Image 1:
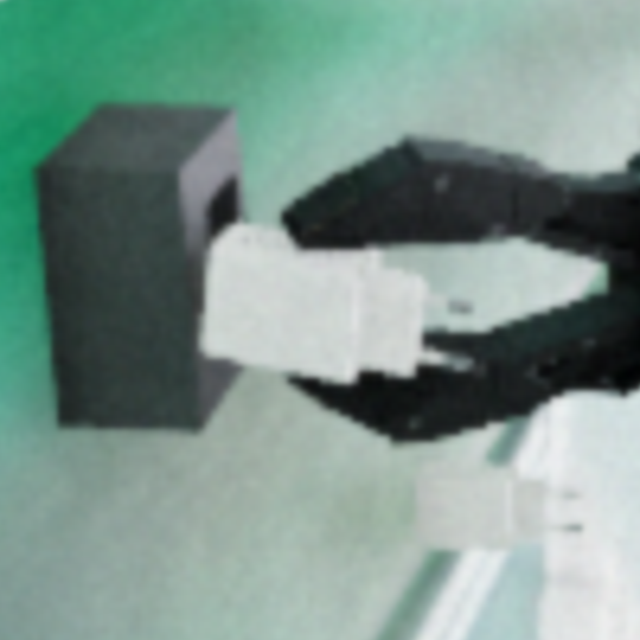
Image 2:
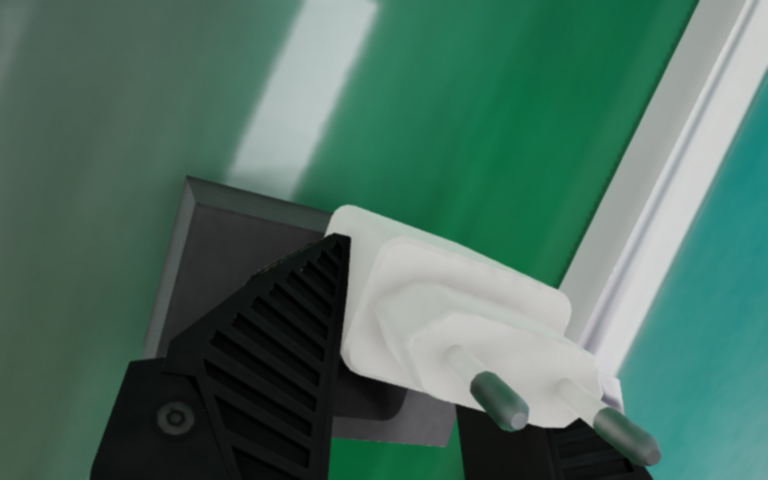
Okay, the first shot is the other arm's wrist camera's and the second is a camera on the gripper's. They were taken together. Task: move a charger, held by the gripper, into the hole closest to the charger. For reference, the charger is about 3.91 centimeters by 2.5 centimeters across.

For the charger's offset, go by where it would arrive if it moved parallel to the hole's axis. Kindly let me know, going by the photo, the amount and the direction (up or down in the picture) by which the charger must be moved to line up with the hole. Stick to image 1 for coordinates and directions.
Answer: Up, 13.0 mm
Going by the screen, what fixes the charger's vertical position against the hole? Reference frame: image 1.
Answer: Bring it higher
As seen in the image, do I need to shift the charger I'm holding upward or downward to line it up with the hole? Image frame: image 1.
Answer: upward
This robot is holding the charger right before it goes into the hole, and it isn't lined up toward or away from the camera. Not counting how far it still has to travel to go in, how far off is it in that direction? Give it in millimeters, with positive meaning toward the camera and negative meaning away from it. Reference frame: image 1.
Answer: +28.9 mm
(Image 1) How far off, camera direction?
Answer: 28.9 mm too close to the camera.
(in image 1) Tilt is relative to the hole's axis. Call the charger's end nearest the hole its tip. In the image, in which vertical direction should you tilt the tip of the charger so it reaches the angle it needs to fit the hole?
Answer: Down
